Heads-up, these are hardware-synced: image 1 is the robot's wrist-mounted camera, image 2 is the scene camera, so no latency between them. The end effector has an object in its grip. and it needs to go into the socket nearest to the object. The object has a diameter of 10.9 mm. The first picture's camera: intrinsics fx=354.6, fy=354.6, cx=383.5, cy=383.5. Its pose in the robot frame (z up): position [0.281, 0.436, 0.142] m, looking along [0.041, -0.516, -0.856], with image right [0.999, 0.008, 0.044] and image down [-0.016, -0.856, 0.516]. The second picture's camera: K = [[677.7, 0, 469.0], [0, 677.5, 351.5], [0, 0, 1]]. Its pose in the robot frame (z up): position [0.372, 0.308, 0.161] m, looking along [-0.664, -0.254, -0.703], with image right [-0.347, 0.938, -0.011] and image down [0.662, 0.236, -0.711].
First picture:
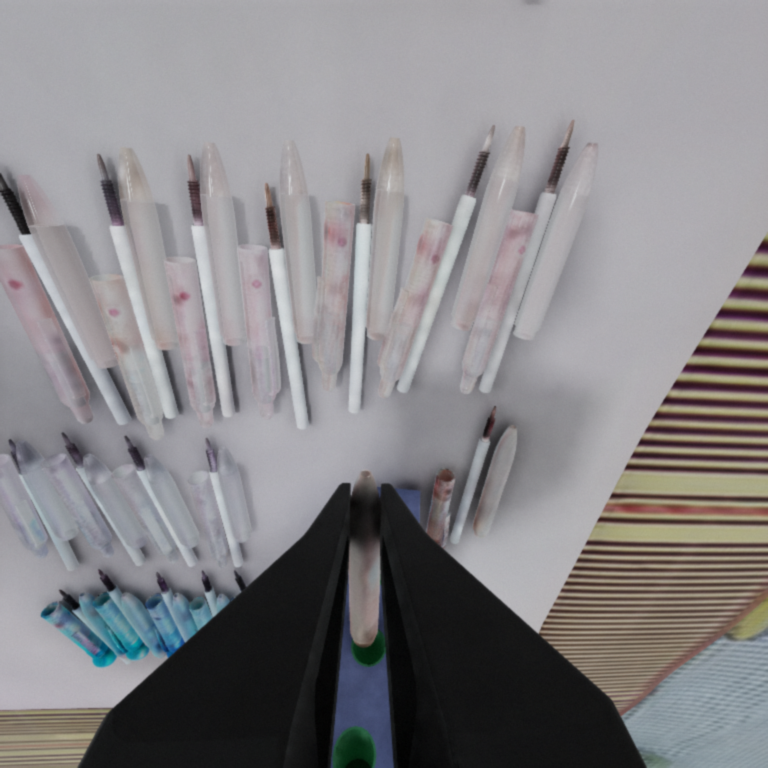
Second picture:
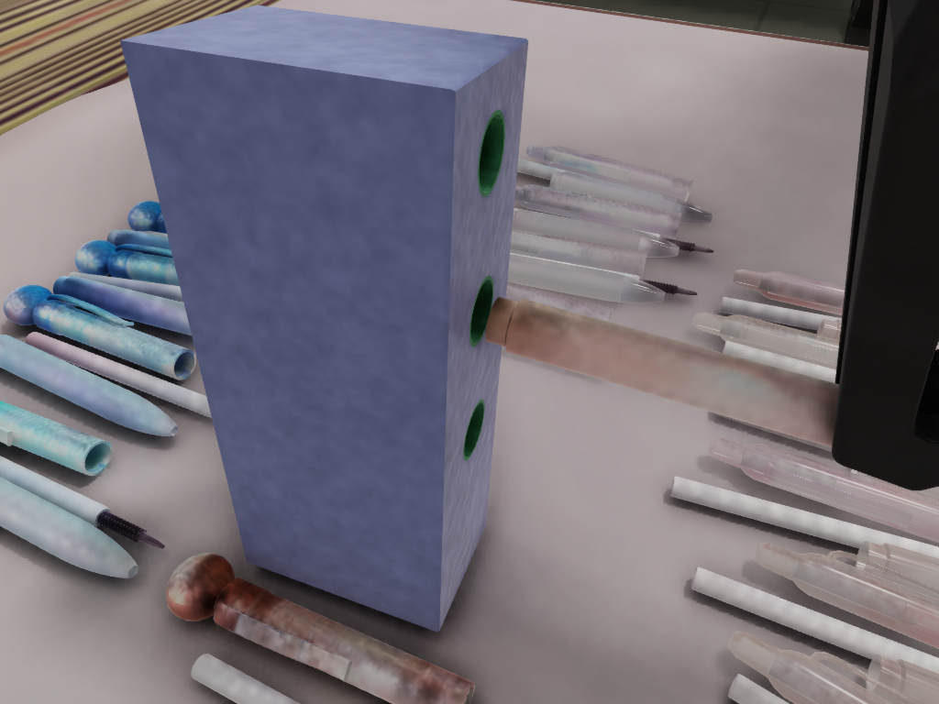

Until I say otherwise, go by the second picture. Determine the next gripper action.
Tilt the object's tail end 2° up in the image, pivoting on its leading end. Move the object 1.0 mm up in the image and 3.5 mm toward the camera. Then guide it straight in.

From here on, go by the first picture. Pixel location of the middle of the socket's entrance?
(368, 645)

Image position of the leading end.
(364, 634)

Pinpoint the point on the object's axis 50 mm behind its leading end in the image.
(364, 555)

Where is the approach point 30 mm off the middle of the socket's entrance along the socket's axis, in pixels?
(367, 605)

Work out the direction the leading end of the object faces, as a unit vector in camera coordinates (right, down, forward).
[-0.03, 0.87, 0.49]

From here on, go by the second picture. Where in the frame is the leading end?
(493, 319)

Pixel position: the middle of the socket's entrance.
(481, 311)

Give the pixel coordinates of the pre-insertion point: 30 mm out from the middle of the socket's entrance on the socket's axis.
(637, 347)

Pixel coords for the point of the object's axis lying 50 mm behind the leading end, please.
(755, 393)

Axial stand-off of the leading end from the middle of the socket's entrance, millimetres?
1.8 mm

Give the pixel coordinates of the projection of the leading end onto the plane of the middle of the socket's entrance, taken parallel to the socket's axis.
(485, 317)

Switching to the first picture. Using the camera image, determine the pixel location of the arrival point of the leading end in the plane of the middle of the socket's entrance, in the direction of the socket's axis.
(364, 636)

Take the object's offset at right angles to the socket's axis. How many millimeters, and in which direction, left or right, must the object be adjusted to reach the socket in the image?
1.8 mm, right
